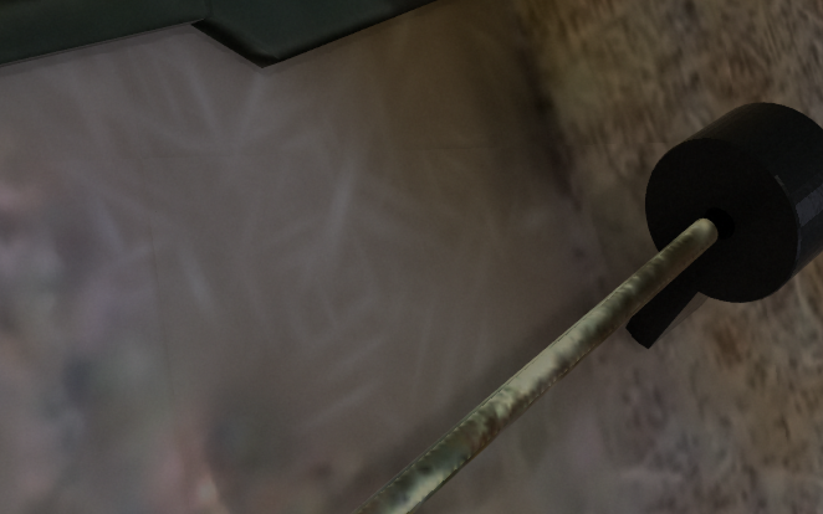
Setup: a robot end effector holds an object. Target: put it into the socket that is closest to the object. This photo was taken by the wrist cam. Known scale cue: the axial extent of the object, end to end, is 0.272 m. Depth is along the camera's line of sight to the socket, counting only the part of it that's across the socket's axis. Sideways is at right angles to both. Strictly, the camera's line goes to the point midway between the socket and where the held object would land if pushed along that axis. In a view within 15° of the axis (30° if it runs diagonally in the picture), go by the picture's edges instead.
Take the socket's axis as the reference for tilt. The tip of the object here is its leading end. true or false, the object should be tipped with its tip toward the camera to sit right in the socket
false

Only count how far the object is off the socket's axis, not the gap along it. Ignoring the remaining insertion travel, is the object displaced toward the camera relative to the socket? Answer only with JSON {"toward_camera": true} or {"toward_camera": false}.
{"toward_camera": false}

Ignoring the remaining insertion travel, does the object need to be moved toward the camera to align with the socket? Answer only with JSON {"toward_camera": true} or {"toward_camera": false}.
{"toward_camera": true}
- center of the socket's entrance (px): (719, 223)
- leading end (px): (706, 231)
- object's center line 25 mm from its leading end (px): (618, 297)
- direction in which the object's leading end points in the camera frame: [0.60, -0.40, 0.69]
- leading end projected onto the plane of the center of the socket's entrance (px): (711, 227)
